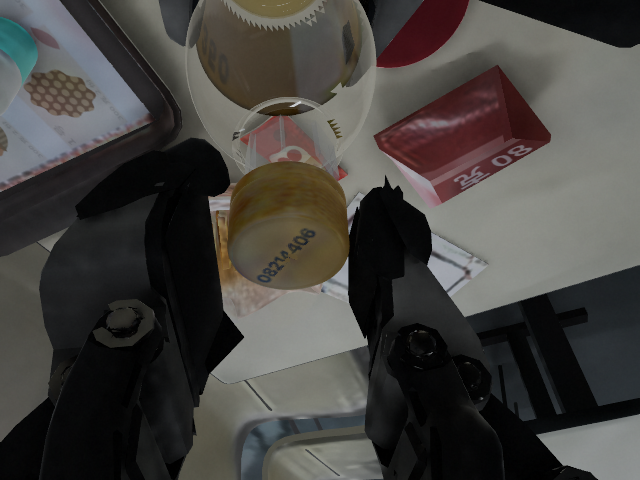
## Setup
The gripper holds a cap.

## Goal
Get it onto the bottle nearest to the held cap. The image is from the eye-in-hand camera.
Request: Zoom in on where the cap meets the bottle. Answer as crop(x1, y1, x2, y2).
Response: crop(160, 60, 370, 270)
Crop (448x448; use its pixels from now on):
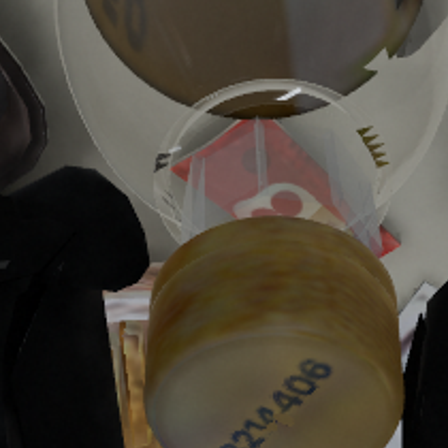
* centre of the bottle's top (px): (281, 267)
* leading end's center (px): (274, 308)
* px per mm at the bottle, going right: 8.6
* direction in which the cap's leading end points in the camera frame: [-0.04, -0.74, 0.67]
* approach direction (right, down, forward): [-0.08, -0.72, 0.69]
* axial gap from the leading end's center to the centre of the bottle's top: 1.5 mm
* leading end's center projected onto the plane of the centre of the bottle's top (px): (273, 300)
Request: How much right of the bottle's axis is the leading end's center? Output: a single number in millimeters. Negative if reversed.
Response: -1.2
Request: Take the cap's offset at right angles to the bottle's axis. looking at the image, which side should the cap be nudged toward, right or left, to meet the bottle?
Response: right
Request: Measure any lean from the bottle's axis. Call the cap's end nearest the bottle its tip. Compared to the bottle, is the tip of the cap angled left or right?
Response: Right.
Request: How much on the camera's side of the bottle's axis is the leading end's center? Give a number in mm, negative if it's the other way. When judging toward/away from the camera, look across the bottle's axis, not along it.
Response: -5.1
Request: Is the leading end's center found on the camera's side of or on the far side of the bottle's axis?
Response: far side
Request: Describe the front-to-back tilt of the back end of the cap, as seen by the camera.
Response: Leaning away from the camera
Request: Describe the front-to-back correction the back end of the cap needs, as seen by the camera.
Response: Leaning toward the camera
